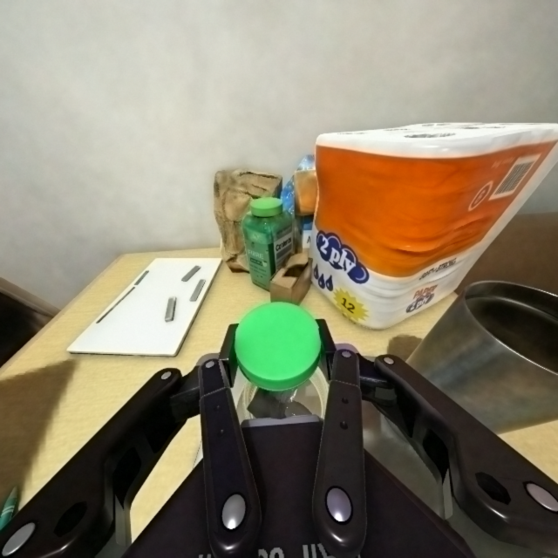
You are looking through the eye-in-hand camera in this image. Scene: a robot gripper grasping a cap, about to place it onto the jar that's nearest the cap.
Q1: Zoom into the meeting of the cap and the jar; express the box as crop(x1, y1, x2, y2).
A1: crop(140, 260, 390, 510)
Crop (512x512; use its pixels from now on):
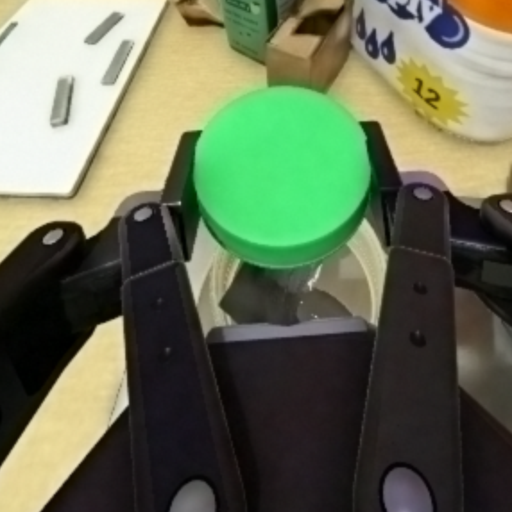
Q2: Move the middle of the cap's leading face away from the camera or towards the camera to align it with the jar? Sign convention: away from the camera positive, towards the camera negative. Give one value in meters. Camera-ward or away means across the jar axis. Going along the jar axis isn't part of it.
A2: -0.0273
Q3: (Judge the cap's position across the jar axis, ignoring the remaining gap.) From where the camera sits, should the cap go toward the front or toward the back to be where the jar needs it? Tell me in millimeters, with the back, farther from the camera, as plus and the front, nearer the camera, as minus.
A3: -27.3 mm
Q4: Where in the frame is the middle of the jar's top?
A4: (299,265)
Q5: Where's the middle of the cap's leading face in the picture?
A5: (283,173)
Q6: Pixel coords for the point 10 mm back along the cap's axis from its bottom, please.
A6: (282,157)
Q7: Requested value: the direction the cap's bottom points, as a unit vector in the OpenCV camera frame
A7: [0.03, 0.76, 0.65]
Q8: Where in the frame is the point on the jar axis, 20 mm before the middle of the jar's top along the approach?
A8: (298,237)
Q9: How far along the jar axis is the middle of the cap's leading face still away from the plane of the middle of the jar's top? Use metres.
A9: 0.0050 m
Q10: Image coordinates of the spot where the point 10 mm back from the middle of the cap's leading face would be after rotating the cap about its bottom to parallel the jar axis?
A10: (282,157)
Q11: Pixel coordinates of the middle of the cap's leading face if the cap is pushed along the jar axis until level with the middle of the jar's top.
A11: (283,181)
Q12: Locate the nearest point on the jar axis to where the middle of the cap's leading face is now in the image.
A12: (299,258)
